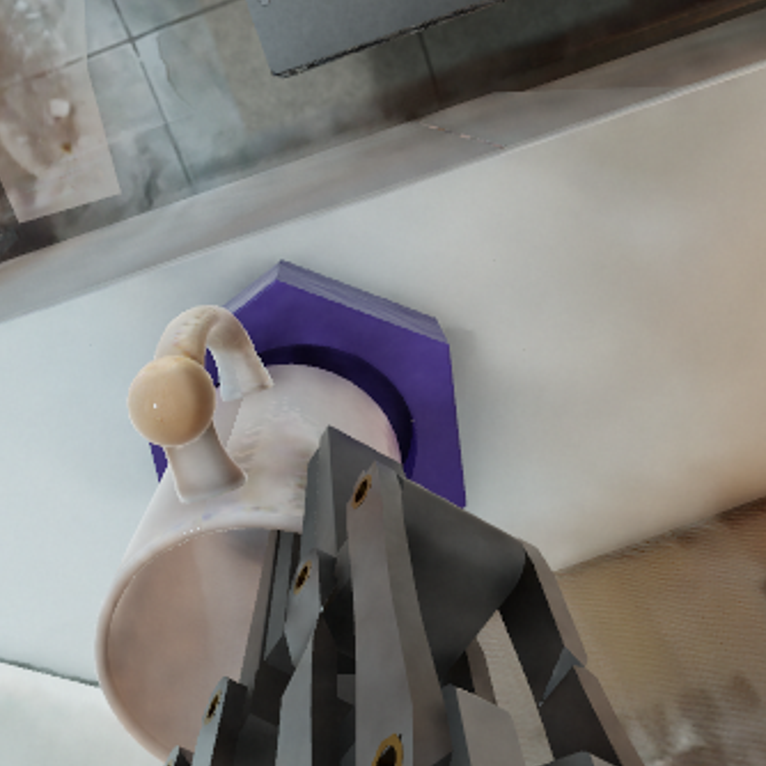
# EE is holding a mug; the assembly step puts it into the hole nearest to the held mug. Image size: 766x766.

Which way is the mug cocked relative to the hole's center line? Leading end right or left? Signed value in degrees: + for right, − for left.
1

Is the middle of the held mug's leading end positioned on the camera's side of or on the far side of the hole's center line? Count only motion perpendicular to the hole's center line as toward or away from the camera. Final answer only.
Far side

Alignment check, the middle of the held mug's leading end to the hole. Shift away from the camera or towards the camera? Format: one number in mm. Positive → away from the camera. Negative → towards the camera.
-3

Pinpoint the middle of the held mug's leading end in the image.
x=291, y=462

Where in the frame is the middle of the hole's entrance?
x=305, y=449

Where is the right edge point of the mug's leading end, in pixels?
x=397, y=472

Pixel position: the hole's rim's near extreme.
x=315, y=344

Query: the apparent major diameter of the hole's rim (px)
222 px

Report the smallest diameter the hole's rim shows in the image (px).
200 px

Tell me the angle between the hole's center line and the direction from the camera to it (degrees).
29°

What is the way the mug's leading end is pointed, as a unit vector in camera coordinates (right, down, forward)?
[0.02, -0.26, 0.97]

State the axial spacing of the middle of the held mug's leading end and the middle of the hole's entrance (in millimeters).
5 mm

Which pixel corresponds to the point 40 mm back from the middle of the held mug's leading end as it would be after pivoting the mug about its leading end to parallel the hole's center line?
x=284, y=526

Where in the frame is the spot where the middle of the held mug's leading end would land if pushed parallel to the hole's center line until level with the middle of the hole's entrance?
x=291, y=456
